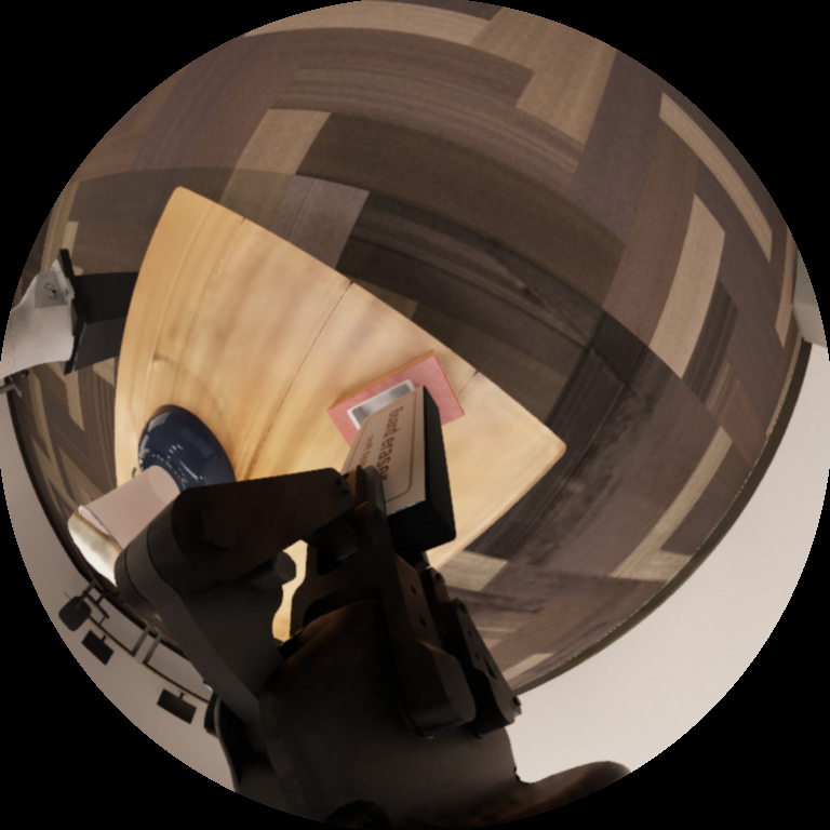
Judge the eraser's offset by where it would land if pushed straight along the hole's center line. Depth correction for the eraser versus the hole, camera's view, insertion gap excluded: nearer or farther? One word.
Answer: farther

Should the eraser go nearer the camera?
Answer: No

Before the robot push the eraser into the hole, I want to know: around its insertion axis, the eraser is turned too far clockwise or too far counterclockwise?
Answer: Too far counterclockwise

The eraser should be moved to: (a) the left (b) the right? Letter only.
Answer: a

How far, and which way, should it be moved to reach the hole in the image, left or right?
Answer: 14.4 mm left
